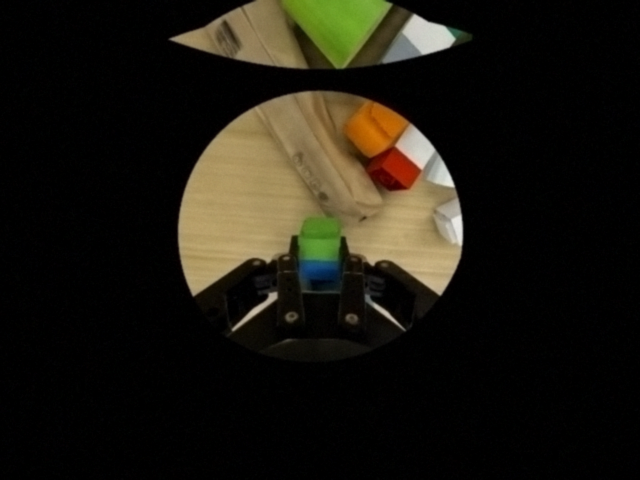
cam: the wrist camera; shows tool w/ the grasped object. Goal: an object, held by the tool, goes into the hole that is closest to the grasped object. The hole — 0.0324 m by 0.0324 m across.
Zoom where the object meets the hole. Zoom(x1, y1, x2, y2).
zoom(270, 200, 380, 310)
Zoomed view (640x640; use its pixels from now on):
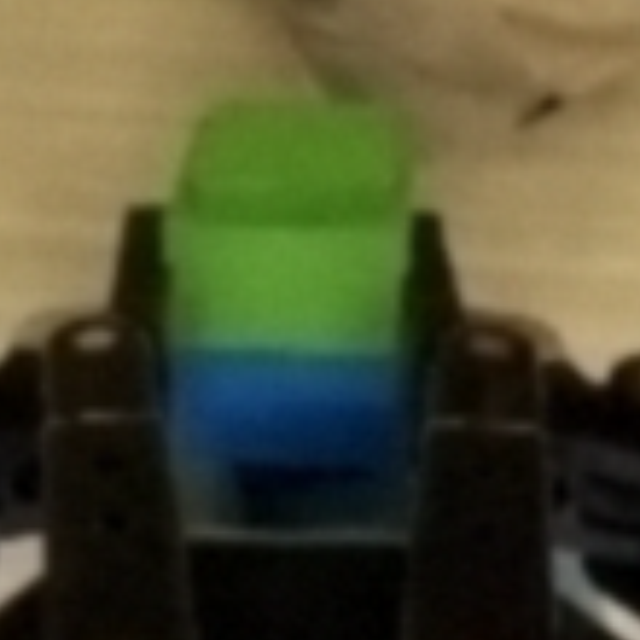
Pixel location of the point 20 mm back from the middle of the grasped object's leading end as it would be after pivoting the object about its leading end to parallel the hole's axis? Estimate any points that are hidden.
(267, 283)
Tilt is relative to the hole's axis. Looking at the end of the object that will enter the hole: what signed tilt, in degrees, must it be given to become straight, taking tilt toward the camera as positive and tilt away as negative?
5°
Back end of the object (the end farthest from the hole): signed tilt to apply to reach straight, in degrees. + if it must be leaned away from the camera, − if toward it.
5°
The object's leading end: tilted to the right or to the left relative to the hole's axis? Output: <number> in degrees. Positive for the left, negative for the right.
11
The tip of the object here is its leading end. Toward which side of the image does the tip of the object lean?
Left
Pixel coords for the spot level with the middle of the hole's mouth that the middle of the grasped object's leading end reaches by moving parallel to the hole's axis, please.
(313, 459)
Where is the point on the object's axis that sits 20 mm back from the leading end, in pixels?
(296, 285)
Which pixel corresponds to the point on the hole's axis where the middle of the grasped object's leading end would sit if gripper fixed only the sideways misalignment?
(300, 395)
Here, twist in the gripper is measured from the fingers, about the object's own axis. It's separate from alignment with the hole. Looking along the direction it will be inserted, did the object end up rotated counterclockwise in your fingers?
No
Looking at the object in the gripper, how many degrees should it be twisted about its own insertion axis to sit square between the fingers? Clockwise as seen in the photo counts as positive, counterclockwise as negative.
-6°
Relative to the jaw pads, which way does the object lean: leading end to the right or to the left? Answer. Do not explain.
Right
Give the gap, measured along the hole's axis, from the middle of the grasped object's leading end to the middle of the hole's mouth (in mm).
11.6
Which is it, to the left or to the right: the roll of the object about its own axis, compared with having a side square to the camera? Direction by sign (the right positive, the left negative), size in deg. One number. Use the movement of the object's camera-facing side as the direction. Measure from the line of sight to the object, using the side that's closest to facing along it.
-5
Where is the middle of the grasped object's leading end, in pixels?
(297, 397)
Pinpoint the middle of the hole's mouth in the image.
(316, 457)
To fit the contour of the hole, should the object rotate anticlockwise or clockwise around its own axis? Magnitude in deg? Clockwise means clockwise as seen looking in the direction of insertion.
7 deg anticlockwise
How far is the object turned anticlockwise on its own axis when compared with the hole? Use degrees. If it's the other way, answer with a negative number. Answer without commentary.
-7
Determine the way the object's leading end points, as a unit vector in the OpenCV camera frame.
[0.01, 0.87, 0.49]
